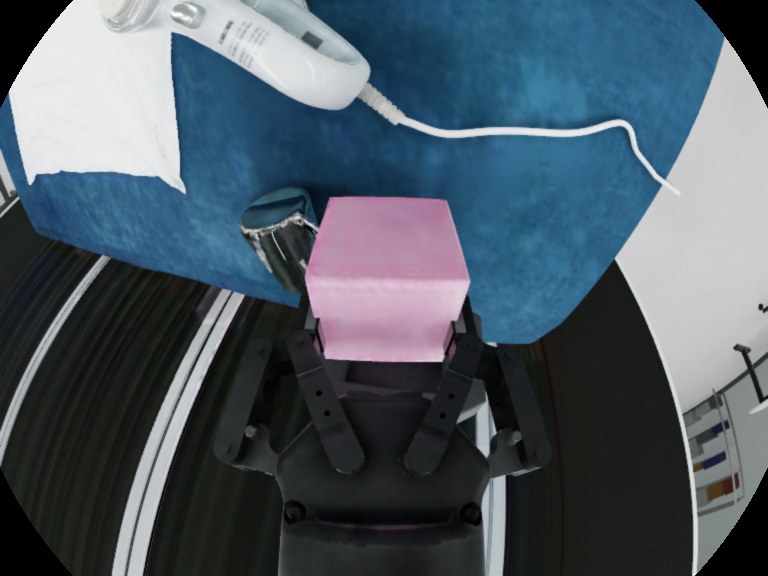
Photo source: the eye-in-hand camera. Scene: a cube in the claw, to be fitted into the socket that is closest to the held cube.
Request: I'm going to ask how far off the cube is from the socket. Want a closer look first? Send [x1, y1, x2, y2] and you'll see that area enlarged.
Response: [240, 190, 520, 470]
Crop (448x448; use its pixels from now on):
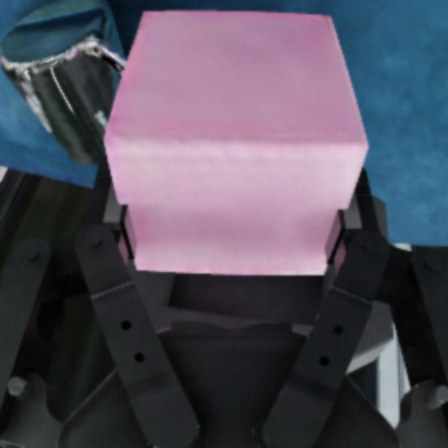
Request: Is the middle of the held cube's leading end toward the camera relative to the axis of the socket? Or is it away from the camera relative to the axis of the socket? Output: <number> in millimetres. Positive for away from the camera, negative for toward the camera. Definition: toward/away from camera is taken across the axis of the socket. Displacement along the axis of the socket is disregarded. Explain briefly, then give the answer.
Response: Leading end at (231, 201), socket at (253, 249)
Gap along the axis ≈ 30.8 mm
Pushed straight in, it lands at (229, 241)
Its miss has a component of 5.9 px away from the camera
Scale that way ≈ 1.83 px/mm
Offset = 5.9 / 1.83 = 3.2 mm
=> +3.2
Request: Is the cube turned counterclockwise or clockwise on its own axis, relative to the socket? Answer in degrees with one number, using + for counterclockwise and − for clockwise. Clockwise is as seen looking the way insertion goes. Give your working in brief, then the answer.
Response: Across its leading end, its midline runs from (147, 199) to (315, 203)
Matched to the socket, that would run from (149, 191) to (316, 211)
So it's rolled about 7° counterclockwise
=> +7
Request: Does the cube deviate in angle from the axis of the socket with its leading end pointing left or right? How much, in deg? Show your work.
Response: Leading end at (231, 201)
50 mm back along its center line: (235, 109)
If it were straight, that would be at (236, 110)
The difference has a component of 0.3 px left
At about 3.0 px/mm, that's 0.3 / 3.0 = 0.1 mm
Its back end leans asin(0.1 / 50) = 0° that way
=> 0°
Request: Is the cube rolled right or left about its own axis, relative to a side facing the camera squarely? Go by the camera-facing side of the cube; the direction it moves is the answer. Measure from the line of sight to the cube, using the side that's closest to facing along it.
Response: Right
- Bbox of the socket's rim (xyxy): [162, 183, 329, 327]
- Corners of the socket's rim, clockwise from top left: (191, 183), (329, 199), (327, 327), (162, 306)
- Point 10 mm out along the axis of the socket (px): (255, 238)
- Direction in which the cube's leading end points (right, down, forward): [-0.03, 0.68, 0.73]
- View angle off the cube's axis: 38°
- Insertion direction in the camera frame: [-0.03, 0.68, 0.73]
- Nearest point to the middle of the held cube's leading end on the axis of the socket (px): (258, 210)
